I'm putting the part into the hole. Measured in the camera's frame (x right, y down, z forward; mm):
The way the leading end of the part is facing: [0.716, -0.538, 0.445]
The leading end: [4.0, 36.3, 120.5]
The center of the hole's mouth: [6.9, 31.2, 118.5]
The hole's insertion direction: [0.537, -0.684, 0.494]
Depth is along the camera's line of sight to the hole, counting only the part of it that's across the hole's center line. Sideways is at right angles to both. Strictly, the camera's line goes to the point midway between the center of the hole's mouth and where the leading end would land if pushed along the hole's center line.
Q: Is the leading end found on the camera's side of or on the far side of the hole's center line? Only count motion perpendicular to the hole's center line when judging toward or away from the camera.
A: far side
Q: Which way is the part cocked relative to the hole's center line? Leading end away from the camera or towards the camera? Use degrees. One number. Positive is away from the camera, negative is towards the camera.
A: 1
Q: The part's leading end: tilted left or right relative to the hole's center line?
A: right
